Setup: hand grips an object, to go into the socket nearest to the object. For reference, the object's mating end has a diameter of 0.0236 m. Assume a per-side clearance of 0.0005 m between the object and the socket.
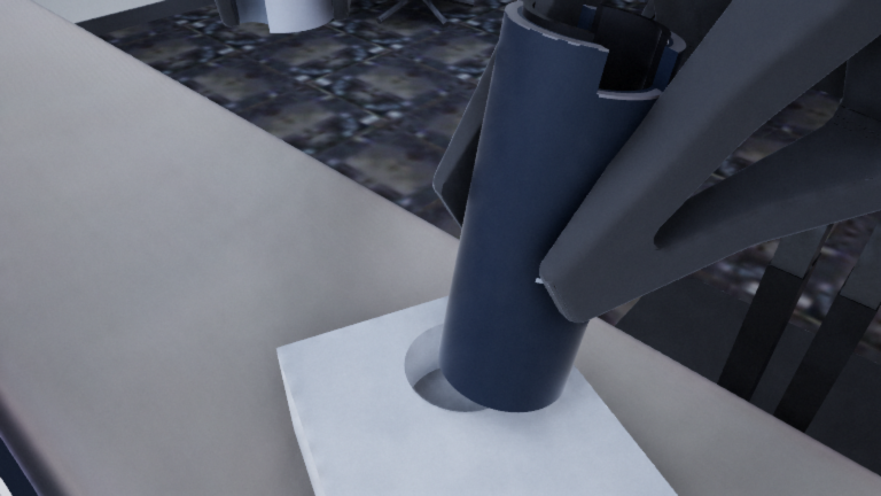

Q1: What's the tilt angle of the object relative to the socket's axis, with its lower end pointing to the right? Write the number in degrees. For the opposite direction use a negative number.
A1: -7
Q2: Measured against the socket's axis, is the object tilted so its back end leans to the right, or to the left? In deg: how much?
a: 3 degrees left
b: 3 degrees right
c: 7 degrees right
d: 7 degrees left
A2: c
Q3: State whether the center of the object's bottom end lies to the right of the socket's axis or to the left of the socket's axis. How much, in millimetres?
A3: Right, 7 mm
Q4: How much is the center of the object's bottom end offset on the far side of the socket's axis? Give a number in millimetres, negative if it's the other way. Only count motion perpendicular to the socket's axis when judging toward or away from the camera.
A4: -12
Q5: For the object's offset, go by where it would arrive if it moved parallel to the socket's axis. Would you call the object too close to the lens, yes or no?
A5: Yes
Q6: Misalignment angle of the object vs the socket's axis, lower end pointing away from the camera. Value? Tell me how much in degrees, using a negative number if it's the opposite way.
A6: -6
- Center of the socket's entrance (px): (463, 363)
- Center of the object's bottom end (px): (501, 365)
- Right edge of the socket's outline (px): (522, 368)
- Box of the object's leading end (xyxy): [437, 322, 565, 415]
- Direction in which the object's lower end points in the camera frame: [-0.15, 0.83, 0.54]
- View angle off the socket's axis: 41 degrees
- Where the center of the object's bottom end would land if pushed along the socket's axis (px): (496, 413)
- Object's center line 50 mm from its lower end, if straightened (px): (527, 112)
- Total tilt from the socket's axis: 10 degrees
